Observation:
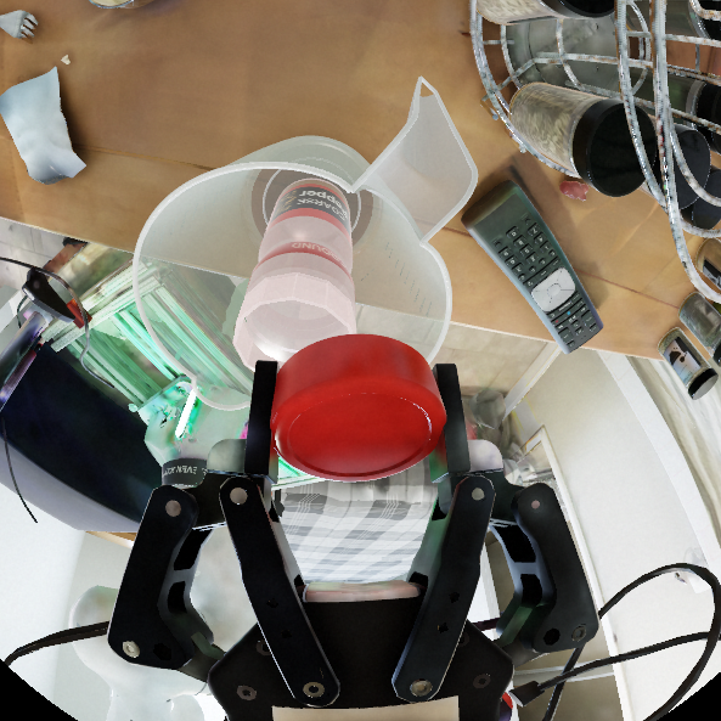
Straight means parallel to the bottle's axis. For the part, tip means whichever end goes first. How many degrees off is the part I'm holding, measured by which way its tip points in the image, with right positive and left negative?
-1.7°
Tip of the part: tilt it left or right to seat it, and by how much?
Right by 1.7°
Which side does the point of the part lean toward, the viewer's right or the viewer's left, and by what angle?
The viewer's left, 1.7°
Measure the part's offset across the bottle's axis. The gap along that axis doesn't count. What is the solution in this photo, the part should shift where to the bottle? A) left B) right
A
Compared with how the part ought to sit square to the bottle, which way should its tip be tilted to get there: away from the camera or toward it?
Toward it
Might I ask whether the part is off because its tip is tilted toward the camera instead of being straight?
No
